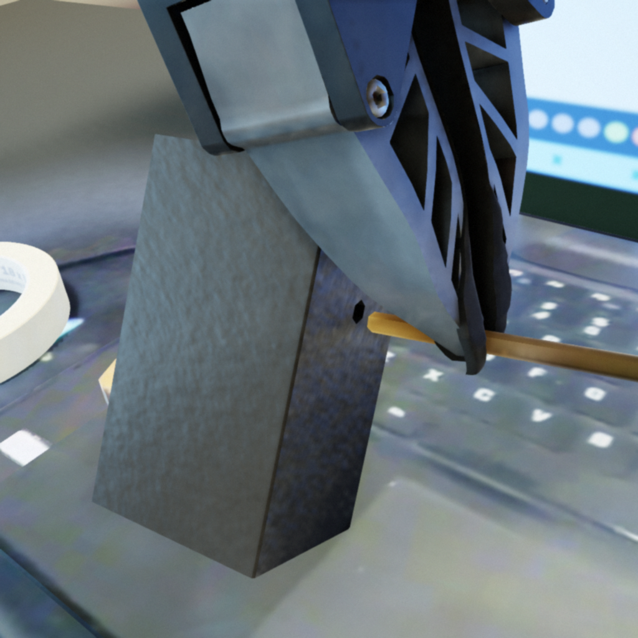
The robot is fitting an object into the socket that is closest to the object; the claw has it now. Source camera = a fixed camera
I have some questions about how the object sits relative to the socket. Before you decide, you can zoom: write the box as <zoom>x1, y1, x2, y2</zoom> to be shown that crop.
<zoom>340, 280, 440, 380</zoom>
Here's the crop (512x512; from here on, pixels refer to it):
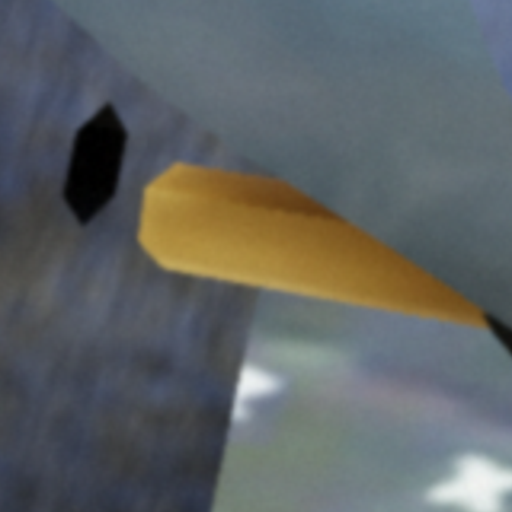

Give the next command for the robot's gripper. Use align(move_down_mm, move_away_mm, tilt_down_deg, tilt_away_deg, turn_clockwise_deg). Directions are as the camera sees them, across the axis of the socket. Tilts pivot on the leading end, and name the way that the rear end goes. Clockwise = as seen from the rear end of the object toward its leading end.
align(-1.4, -1.5, 4, 11, 0)
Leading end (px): [169, 215]
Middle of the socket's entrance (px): [95, 164]
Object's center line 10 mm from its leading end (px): [354, 248]
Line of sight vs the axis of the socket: 64.2 degrees
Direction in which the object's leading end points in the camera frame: [-0.76, -0.14, 0.64]
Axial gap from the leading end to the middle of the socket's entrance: 3.5 mm
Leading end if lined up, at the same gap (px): [163, 181]
